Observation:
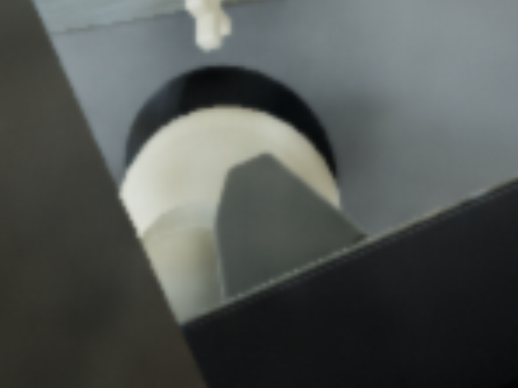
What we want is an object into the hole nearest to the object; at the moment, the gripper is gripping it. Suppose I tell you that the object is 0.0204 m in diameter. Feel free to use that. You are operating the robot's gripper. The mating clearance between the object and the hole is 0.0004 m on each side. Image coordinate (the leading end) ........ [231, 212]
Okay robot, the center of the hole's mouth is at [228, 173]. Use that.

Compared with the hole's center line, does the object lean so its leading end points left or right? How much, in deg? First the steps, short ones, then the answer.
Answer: Leading end at [231, 212]
30 mm back along its center line: [189, 313]
If it were straight, that would be at [135, 327]
The difference has a component of 52.6 px right
At about 12.35 px/mm, that's 52.6 / 12.35 = 4.3 mm
Its back end leans asin(4.3 / 30) = 8° that way, so its leading end points left
=> 8° left
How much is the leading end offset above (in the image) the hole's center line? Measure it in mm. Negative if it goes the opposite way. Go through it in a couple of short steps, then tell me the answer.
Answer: Leading end at [231, 212], hole at [228, 173]
Gap along the axis ≈ 7.6 mm
Pushed straight in, it lands at [251, 189]
Its miss has a component of 14.5 px toward the bottom of the picture
Scale that way ≈ 9.97 px/mm
Offset = 14.5 / 9.97 = 1.5 mm
=> -1.5
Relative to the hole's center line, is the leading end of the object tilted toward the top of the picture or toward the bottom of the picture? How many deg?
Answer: 3° down
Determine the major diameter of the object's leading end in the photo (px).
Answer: 220
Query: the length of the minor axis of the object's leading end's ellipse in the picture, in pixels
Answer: 211
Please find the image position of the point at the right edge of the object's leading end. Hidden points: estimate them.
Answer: [341, 217]
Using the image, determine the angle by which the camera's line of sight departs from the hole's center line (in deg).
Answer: 22
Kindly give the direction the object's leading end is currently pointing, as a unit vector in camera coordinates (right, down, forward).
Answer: [0.12, -0.09, 0.99]
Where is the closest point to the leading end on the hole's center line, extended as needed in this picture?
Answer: [208, 195]
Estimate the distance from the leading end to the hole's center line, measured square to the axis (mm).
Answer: 2.7
